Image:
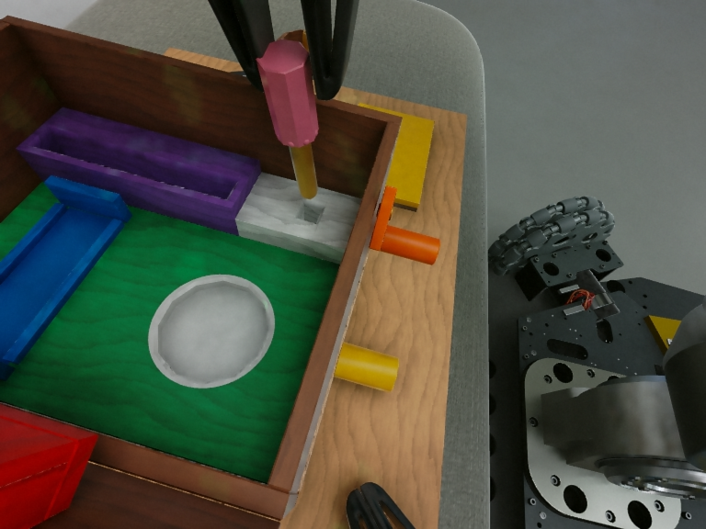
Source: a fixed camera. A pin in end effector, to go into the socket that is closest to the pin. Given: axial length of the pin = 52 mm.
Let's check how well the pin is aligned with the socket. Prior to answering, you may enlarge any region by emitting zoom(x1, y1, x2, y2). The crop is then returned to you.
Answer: zoom(200, 120, 350, 270)
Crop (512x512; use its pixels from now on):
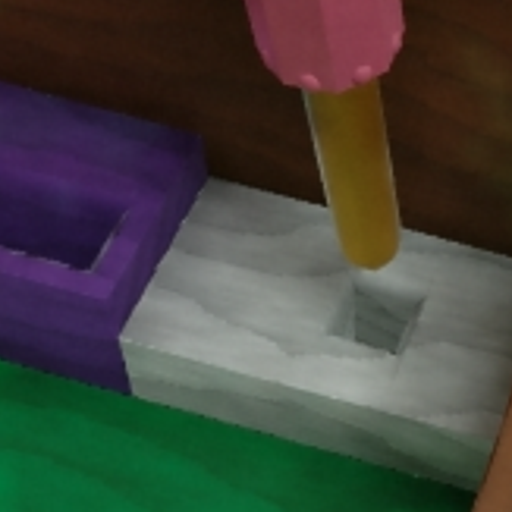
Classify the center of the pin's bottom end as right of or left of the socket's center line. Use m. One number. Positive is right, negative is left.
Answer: 0.000
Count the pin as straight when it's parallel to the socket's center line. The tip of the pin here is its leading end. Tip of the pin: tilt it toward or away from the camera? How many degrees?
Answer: Toward, 5°
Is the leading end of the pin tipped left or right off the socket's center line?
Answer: Right
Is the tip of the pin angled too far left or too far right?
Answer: Too far right
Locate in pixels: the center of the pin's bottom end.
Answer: [373, 258]
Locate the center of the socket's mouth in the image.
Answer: [374, 312]
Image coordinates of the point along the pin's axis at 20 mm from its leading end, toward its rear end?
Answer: [346, 121]
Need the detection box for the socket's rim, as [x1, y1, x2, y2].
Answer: [325, 275, 422, 351]
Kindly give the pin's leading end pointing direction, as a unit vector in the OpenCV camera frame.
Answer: [0.01, 0.44, 0.90]
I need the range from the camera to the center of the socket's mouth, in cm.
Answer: 13.9 cm
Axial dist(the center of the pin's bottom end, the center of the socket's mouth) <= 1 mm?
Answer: No
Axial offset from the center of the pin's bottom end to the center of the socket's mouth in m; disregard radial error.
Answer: 0.009 m
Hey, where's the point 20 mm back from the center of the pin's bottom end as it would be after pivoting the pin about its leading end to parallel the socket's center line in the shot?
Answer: [375, 105]
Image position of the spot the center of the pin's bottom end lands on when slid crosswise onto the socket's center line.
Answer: [375, 257]
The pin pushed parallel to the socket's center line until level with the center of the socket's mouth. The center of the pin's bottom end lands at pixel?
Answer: [372, 314]
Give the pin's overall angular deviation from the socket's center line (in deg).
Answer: 9
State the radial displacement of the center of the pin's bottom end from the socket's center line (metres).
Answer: 0.000
